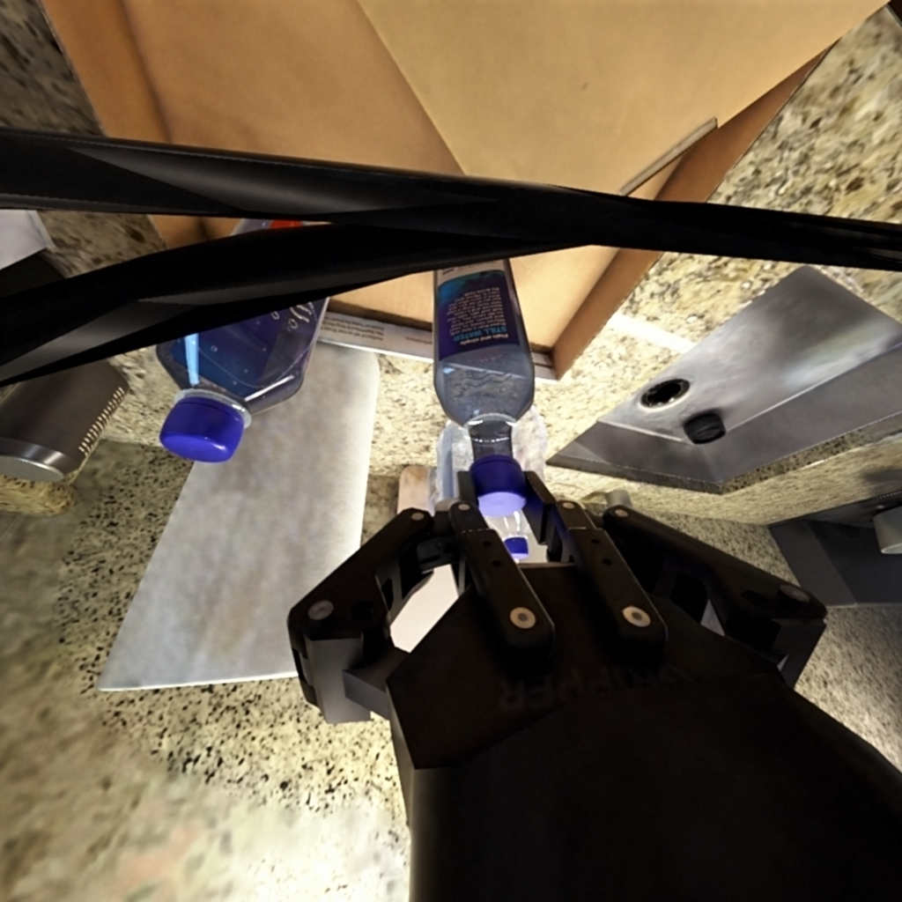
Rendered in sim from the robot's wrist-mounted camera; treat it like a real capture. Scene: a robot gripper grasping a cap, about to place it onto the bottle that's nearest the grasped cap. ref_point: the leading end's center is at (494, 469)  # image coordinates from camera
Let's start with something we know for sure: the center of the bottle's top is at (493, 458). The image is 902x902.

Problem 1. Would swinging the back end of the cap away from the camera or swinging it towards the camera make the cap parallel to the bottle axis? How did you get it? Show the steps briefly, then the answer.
If it were straight, the cap would be seen about 63° from end-on
It's seen about 56° from end-on
Its back end leans 63 - 56 = 7° towards the camera, so its leading end points away from the camera
So: Away
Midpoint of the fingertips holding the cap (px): (494, 486)
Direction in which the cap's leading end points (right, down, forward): [-0.01, -0.78, 0.62]
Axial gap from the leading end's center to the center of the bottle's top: 6.9 mm
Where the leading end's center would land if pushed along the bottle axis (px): (492, 458)
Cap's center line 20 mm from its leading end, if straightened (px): (498, 504)
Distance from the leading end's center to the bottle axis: 0.2 mm
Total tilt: 8°
